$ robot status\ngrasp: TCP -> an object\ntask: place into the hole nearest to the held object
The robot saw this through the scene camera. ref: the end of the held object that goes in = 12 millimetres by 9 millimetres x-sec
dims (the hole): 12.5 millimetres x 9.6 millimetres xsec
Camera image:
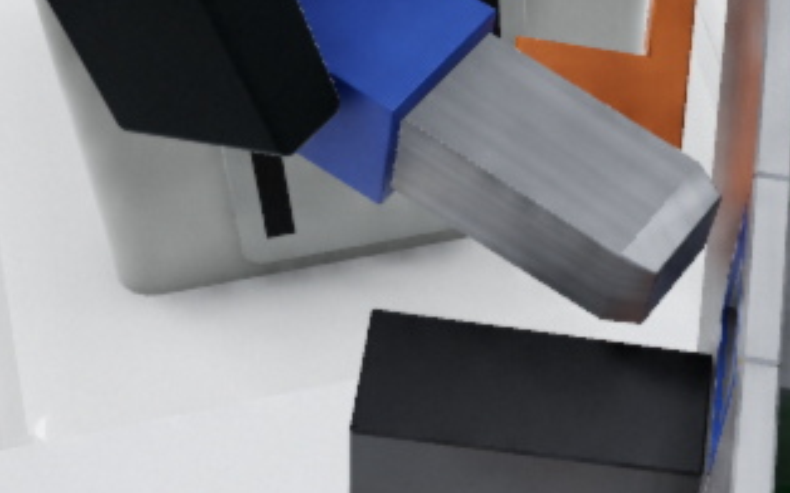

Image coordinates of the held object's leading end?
[682, 261]

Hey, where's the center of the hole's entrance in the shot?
[728, 339]

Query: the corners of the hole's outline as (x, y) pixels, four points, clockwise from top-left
[744, 233], [732, 374], [713, 445], [725, 308]

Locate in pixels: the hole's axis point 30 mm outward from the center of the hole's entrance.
[335, 283]

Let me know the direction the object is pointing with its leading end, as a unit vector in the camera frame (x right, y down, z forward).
[0.85, 0.53, -0.06]

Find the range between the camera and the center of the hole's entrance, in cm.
17.3 cm

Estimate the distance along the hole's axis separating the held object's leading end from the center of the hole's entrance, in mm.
4.2 mm

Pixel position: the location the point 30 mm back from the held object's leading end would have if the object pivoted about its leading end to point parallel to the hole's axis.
[293, 204]

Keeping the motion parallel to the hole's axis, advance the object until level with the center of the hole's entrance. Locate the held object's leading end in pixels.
[735, 269]

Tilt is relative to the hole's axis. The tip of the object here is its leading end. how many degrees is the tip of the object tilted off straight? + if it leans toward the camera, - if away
+14°

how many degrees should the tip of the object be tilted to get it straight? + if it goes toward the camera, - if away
-14°

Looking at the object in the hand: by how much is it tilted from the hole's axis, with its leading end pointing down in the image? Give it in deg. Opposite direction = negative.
24

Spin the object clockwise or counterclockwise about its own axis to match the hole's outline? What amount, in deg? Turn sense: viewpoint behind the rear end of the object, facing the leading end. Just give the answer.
clockwise, 1°

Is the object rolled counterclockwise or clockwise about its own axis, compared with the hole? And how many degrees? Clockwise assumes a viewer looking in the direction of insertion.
counterclockwise, 1°

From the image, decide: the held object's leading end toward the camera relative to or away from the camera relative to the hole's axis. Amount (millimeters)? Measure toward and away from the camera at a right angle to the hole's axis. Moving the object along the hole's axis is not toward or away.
Unclear from this view: somewhere between 0.0 mm and 10.0 mm away. I'd look again from closer, or from another side.
